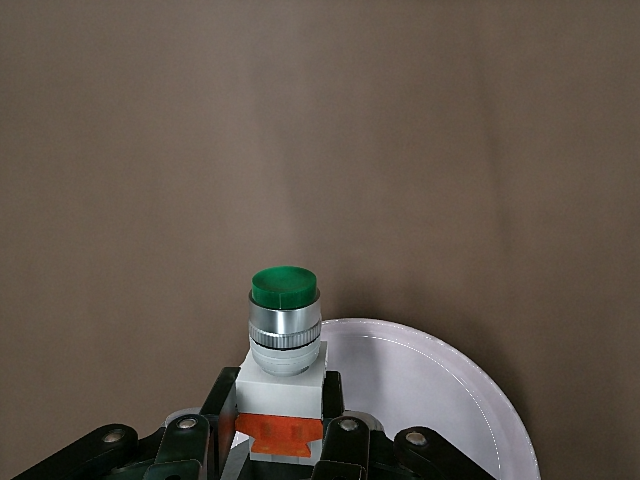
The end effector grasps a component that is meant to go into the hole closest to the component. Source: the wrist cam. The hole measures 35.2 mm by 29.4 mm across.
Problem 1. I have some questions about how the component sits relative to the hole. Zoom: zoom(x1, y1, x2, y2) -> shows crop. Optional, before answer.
zoom(110, 150, 440, 480)
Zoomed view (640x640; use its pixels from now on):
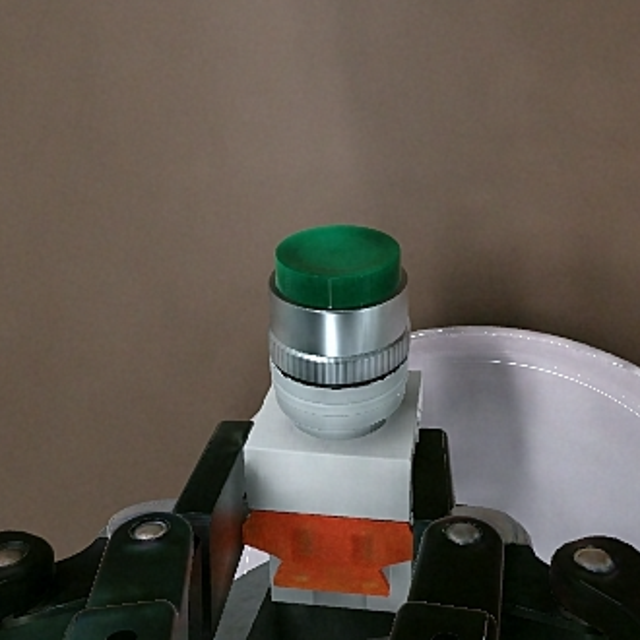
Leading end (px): [344, 587]
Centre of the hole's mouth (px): [327, 607]
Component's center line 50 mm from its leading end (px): [340, 395]
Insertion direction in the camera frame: [0.17, 0.99, 0.00]
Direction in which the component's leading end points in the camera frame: [-0.01, 0.94, 0.33]
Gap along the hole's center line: 11 mm
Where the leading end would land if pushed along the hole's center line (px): [352, 636]
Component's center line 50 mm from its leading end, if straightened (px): [305, 364]
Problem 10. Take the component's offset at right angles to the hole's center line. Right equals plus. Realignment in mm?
-4 mm
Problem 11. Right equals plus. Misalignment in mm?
4 mm
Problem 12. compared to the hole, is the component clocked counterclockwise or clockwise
clockwise
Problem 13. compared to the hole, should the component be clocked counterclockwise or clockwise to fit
counterclockwise
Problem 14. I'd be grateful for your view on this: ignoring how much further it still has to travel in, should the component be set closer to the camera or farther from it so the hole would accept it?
farther
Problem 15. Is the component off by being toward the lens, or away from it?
Toward the lens, 15 mm.
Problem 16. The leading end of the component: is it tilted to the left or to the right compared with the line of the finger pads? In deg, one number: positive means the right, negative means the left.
-0.5
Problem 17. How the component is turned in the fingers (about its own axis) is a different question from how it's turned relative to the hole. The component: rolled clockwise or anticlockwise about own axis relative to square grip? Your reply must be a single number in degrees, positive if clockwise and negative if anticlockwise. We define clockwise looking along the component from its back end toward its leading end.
5.6
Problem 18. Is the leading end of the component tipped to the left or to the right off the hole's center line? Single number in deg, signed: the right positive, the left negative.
-6.3
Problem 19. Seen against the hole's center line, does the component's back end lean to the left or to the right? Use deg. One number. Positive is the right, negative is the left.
6.3
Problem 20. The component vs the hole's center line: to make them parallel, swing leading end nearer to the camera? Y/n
Yes
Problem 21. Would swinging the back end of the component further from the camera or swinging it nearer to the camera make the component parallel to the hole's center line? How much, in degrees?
Further, 21.1°
